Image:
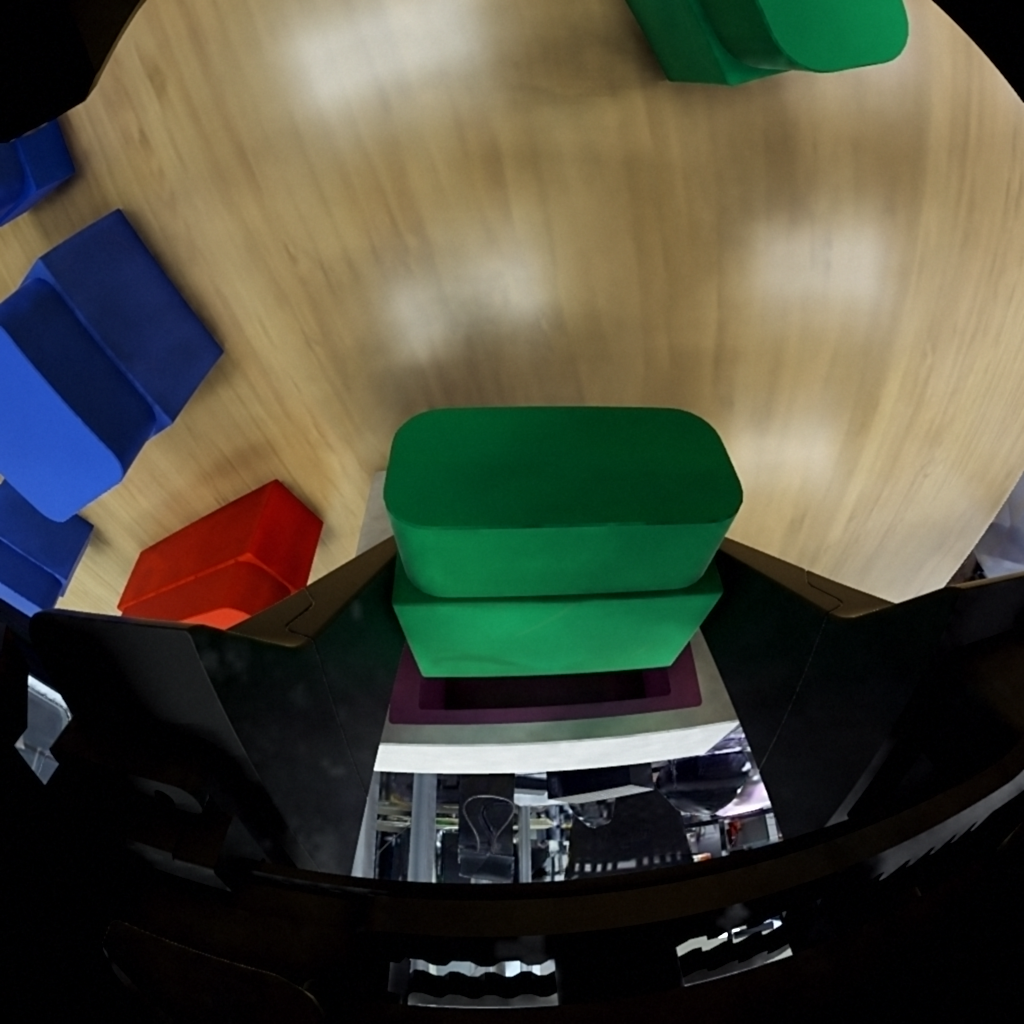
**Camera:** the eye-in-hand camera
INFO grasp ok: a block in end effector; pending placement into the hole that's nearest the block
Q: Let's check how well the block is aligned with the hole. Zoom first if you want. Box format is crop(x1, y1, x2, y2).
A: crop(250, 390, 710, 850)
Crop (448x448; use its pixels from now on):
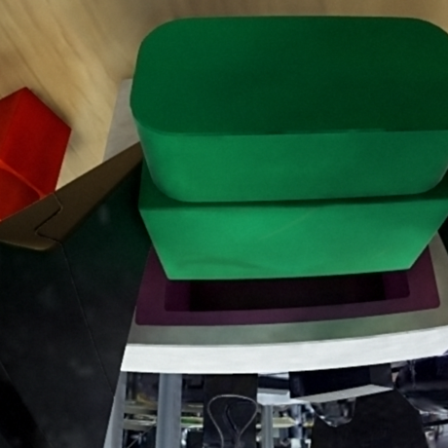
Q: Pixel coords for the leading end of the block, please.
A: (287, 222)
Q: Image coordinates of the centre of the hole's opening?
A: (284, 250)
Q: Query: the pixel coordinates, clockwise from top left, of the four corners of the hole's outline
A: (172, 202), (390, 189), (410, 297), (163, 311)
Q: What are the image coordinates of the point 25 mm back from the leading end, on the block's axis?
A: (295, 172)
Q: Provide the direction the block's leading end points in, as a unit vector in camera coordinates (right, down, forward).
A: [-0.01, 0.63, 0.78]
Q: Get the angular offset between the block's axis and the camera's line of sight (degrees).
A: 27
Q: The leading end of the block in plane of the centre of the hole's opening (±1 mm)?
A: No
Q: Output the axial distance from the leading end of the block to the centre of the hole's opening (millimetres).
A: 9.4
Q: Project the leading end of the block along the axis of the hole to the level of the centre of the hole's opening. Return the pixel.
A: (288, 238)
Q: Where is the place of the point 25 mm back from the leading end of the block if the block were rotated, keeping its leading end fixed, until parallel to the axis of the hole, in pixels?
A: (285, 170)
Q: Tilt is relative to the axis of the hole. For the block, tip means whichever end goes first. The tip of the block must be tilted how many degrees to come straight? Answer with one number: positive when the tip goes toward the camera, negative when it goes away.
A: +2°
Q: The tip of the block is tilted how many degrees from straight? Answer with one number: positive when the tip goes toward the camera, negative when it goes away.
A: -2°
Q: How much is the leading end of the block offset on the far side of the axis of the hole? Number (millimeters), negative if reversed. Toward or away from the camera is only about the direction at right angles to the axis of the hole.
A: +3.6
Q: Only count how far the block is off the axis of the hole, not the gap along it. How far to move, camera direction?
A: 3.6 mm toward the camera.
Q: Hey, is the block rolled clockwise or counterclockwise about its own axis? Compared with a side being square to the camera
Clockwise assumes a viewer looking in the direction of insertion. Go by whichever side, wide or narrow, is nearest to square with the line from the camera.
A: Counterclockwise
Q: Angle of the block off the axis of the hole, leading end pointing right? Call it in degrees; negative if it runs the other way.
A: -5
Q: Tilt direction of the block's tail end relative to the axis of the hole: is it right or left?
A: Right
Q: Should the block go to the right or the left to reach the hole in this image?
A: The left
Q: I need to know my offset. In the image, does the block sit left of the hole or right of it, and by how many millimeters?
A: Right of it, 1.3 mm
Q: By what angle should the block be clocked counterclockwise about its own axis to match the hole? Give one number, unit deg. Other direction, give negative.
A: -1
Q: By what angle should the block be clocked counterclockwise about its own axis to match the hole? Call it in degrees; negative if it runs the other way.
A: -1
